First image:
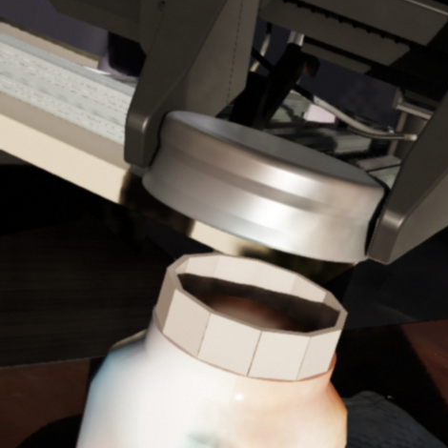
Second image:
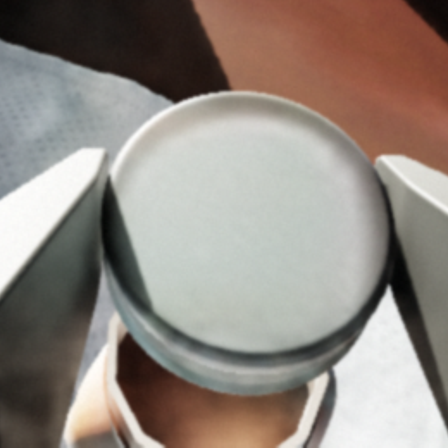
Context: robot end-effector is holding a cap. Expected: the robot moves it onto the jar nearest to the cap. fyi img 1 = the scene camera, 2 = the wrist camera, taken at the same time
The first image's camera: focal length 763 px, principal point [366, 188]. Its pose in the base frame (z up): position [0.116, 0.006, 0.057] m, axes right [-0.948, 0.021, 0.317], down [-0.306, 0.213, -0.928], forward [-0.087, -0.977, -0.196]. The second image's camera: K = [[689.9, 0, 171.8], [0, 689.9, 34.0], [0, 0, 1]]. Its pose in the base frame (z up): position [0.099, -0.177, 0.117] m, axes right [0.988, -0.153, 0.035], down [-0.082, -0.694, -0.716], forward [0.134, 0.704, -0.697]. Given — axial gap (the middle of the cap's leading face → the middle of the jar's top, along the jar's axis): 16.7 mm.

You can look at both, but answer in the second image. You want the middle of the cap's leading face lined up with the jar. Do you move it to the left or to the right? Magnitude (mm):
left, 0.3 mm
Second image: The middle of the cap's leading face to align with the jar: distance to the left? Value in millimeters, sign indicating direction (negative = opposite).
0.3
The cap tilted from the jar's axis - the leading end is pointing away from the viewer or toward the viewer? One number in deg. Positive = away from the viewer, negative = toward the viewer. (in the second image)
5
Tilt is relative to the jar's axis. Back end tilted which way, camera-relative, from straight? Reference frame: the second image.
Toward the camera.
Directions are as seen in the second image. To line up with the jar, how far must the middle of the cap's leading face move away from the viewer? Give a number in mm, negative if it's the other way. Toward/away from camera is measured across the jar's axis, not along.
-9.7
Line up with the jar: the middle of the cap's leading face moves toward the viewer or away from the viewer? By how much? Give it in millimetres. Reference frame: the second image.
toward, 9.7 mm
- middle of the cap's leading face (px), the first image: [259, 216]
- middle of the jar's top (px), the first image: [259, 290]
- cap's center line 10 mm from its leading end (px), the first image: [277, 164]
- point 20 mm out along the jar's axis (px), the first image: [290, 195]
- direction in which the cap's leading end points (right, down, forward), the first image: [-0.34, 0.93, 0.11]
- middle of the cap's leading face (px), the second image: [239, 246]
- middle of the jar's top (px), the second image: [216, 350]
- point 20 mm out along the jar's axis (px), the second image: [227, 294]
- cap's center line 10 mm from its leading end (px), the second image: [246, 217]
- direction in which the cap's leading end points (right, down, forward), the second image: [-0.02, 0.65, 0.76]
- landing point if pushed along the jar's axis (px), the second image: [229, 295]
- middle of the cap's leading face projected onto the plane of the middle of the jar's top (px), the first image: [232, 300]
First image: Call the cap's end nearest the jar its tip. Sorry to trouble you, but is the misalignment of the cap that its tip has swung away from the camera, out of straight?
No
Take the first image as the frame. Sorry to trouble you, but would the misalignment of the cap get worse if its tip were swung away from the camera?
No
